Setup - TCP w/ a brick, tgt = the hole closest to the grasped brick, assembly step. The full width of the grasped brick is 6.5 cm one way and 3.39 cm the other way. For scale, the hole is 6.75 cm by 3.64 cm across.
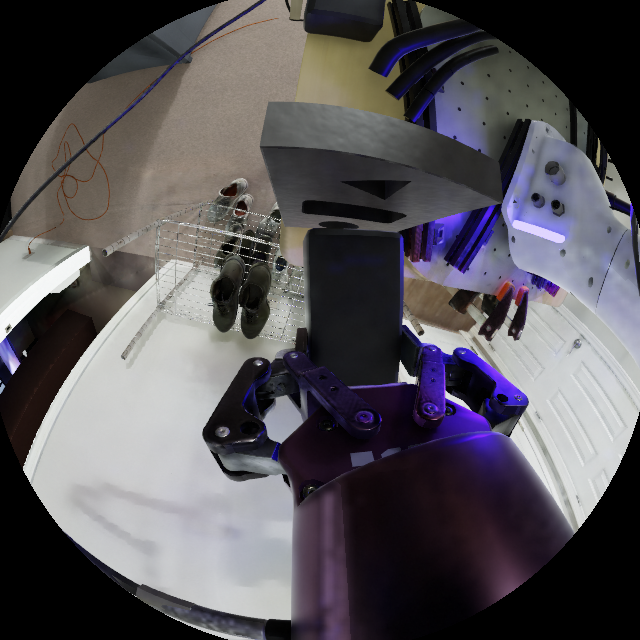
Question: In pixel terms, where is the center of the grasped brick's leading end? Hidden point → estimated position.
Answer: (351, 232)
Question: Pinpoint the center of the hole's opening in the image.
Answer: (352, 212)
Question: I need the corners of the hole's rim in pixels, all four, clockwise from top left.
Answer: (302, 199), (409, 215), (388, 224), (301, 213)
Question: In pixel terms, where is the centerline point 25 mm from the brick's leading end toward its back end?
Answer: (352, 268)
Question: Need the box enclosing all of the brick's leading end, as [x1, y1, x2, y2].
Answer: [304, 226, 402, 237]
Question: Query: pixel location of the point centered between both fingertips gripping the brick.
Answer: (351, 336)
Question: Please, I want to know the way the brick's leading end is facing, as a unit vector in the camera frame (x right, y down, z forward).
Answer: [-0.02, -0.98, -0.20]
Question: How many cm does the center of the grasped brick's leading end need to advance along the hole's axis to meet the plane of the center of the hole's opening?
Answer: 1.34 cm
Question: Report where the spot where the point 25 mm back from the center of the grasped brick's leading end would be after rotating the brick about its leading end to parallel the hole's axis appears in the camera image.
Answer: (349, 267)
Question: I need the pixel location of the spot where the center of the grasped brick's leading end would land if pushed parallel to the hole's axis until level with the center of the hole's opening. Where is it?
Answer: (352, 213)
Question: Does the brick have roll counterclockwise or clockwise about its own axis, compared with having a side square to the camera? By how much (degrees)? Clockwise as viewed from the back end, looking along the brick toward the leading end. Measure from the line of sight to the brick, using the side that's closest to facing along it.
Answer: 17° clockwise
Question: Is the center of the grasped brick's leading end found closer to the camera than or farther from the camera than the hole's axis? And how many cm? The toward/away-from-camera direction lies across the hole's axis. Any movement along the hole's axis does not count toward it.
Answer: Can't tell exactly from this view: somewhere between 0.10 cm closer and 1.10 cm farther. A closer look or another angle would help.
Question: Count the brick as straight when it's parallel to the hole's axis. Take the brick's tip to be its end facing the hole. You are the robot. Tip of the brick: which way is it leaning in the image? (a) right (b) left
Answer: b
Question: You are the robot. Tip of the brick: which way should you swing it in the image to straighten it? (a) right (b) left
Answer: a
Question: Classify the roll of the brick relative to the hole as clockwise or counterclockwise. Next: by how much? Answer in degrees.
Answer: 3° clockwise
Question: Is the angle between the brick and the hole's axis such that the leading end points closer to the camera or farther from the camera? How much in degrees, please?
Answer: 0°
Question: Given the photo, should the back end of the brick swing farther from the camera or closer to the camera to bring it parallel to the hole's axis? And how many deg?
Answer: 0°
